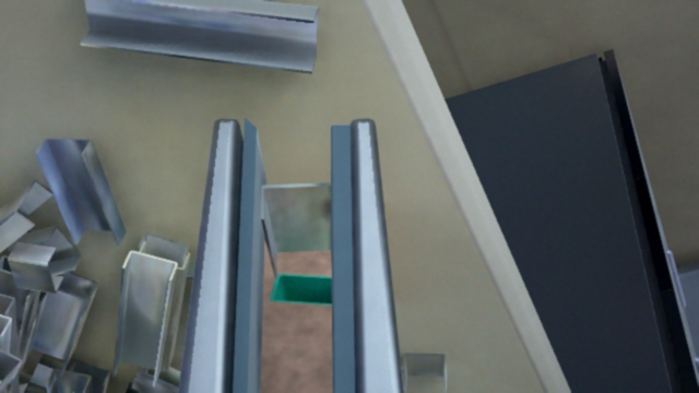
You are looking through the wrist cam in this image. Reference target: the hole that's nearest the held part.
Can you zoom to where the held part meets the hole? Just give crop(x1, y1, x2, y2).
crop(170, 43, 520, 393)
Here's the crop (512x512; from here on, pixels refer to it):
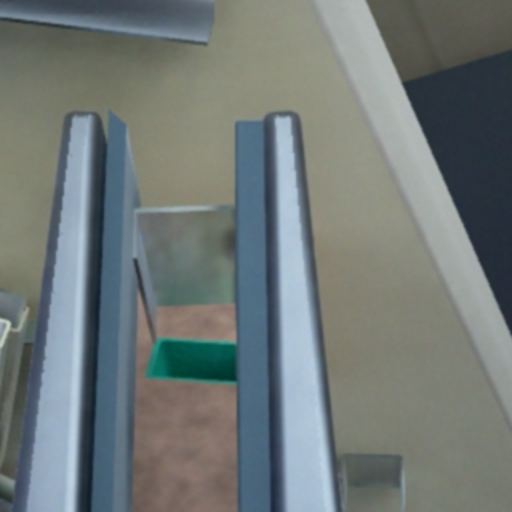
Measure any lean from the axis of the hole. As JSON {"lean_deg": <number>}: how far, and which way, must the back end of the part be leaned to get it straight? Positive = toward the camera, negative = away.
{"lean_deg": -26.5}
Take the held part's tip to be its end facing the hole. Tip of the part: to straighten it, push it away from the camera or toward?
Toward
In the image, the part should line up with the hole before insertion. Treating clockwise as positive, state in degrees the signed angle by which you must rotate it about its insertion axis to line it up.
+9.8°
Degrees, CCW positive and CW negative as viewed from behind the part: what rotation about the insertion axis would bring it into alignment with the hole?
-9.8°
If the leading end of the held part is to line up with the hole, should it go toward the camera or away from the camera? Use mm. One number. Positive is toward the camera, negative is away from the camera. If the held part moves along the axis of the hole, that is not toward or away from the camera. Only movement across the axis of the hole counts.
-3
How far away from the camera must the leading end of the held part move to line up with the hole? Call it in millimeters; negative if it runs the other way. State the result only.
3
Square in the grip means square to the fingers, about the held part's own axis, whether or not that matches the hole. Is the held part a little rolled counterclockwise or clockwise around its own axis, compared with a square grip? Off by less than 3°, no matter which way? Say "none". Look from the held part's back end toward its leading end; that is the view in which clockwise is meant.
none
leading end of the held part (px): [196, 321]
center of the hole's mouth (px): [200, 360]
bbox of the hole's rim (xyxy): [151, 340, 247, 382]
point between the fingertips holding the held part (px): [186, 161]
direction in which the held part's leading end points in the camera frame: [-0.02, 0.38, 0.93]
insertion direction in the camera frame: [0.05, 0.75, 0.66]
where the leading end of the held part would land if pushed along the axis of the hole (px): [203, 374]
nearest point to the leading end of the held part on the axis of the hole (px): [193, 307]
